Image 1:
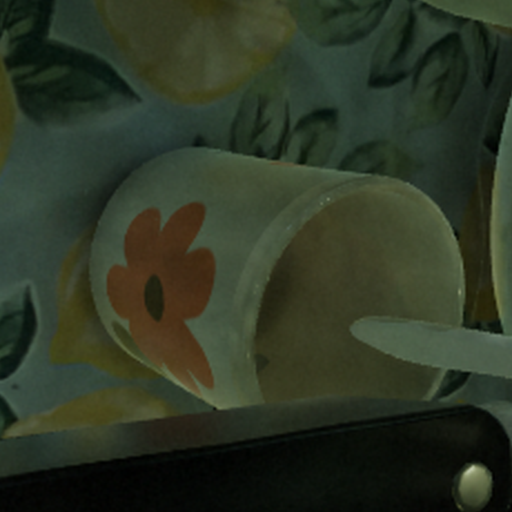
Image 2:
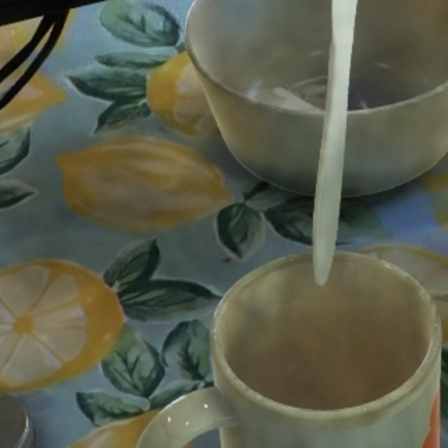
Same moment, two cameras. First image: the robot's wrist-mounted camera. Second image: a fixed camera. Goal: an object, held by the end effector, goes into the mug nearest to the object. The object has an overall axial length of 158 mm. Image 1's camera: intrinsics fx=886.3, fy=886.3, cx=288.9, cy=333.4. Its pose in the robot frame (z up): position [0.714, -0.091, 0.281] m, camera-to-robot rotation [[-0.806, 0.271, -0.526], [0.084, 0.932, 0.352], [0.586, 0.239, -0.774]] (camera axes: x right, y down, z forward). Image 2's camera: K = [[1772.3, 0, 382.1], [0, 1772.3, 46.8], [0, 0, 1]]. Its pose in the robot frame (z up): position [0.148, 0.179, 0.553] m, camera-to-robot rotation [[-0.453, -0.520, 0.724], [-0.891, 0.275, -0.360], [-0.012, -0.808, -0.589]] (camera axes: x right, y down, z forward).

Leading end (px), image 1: (353, 330)
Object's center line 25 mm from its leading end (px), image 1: (398, 337)
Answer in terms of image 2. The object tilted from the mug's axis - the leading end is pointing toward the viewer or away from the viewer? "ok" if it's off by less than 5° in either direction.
Toward
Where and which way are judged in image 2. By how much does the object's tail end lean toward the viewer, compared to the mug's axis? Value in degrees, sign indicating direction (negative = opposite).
-17
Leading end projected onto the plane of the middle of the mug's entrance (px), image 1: (330, 322)
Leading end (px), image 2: (320, 285)
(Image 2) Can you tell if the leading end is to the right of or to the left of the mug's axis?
Left
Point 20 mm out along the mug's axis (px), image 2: (323, 289)
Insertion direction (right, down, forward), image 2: [0.01, 0.81, 0.59]
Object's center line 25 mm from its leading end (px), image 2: (326, 222)
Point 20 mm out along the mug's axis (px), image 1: (414, 341)
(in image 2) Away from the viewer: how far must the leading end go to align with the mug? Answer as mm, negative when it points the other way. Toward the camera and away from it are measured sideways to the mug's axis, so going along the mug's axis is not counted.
-13
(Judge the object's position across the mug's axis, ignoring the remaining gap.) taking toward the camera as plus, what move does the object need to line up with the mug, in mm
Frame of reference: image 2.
+13 mm
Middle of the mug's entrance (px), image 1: (365, 324)
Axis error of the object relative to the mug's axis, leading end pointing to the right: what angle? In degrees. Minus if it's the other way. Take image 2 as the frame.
-7
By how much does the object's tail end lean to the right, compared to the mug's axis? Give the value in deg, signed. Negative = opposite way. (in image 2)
+7
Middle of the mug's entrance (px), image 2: (325, 329)
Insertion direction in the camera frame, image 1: [-0.59, -0.24, 0.77]
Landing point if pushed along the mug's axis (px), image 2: (321, 304)
